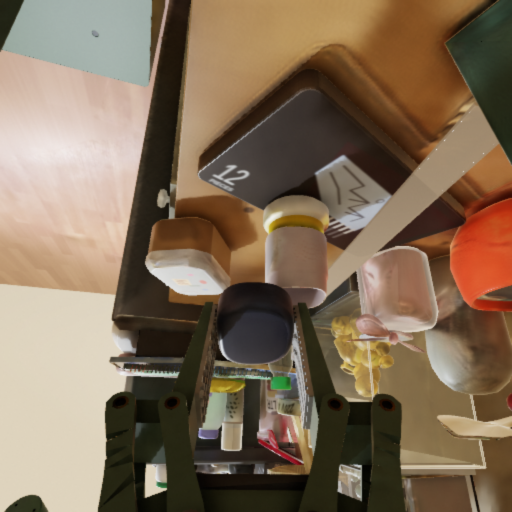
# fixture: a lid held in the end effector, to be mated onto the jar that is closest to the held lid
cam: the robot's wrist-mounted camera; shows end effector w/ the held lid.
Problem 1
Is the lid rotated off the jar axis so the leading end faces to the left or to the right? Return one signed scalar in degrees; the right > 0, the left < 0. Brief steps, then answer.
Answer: Leading end at (255, 315)
10 mm back along its center line: (255, 329)
If it were straight, that would be at (255, 331)
The difference has a component of 0.9 px to the right
At about 1.68 px/mm, that's 0.9 / 1.68 = 0.5 mm
Its back end leans asin(0.5 / 10) = 3° that way, so its leading end points to the left
Final answer: -3

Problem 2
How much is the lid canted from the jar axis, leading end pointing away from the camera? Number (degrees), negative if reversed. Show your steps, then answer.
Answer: If it were straight, the lid would be seen about 76° from end-on
It's seen about 53° from end-on
Its back end leans 76 - 53 = 23° nearer to the camera, so its leading end points further from the camera
Final answer: 23

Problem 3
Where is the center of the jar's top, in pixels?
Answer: (296, 299)

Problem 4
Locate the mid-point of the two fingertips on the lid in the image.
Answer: (255, 319)

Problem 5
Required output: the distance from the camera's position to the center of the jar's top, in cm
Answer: 24.7 cm

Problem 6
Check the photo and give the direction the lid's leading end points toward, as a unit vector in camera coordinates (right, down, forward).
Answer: [-0.01, -0.68, 0.73]

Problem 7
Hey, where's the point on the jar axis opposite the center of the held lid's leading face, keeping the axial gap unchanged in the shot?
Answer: (296, 324)

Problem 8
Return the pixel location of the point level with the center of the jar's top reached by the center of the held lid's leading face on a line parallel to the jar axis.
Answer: (256, 287)
